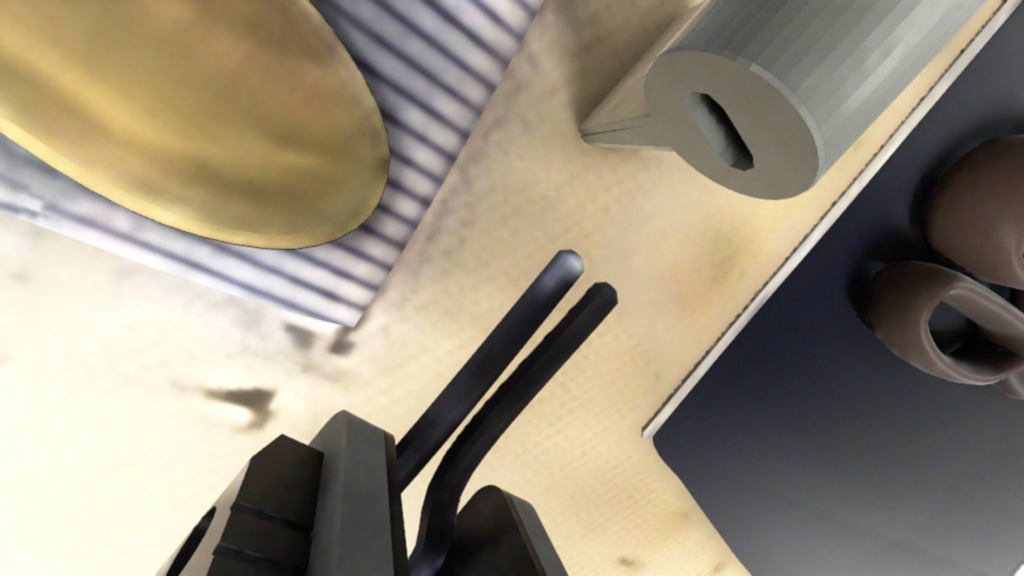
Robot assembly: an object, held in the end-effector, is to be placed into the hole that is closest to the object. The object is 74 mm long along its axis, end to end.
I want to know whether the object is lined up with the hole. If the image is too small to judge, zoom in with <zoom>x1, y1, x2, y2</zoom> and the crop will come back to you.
<zoom>370, 0, 930, 560</zoom>
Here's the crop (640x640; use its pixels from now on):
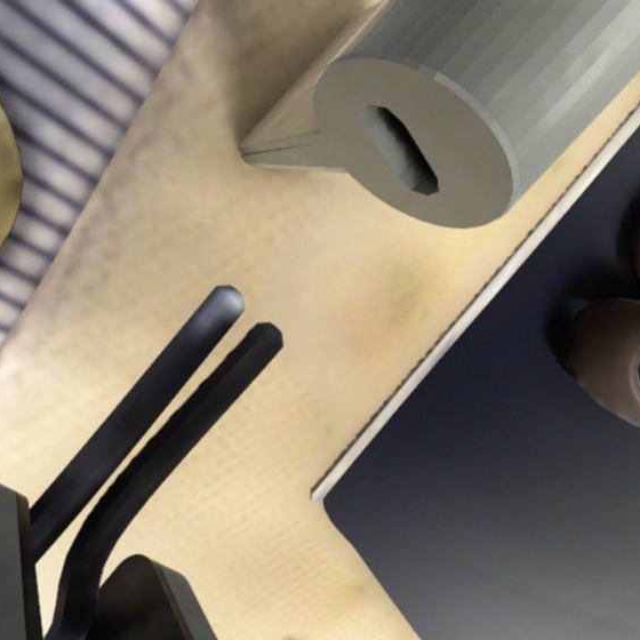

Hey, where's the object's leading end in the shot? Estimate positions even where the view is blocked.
(257, 309)

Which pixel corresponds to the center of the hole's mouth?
(400, 152)

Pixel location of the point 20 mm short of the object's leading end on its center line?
(145, 436)

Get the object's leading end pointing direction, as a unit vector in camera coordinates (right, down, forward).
[0.66, -0.75, 0.02]

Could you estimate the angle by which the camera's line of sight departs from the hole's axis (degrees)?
61.3

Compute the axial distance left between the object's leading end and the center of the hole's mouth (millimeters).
26

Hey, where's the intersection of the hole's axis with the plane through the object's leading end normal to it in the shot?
(255, 310)

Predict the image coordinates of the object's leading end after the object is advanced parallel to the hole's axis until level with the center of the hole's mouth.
(408, 144)

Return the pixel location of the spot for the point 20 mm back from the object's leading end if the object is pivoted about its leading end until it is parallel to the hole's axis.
(144, 432)

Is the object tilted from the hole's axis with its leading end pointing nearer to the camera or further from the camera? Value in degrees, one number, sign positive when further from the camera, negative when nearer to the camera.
+3.7

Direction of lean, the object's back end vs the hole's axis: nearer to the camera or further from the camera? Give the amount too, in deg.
3.7° nearer

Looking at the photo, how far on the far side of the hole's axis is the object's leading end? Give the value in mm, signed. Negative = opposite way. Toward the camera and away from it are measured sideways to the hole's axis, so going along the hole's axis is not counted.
-2

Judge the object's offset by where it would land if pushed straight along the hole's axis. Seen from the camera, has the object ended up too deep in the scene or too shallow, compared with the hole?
Too shallow

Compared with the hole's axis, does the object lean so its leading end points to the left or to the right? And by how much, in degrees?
1.1° left

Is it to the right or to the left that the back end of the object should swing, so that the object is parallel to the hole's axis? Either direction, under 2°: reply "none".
none
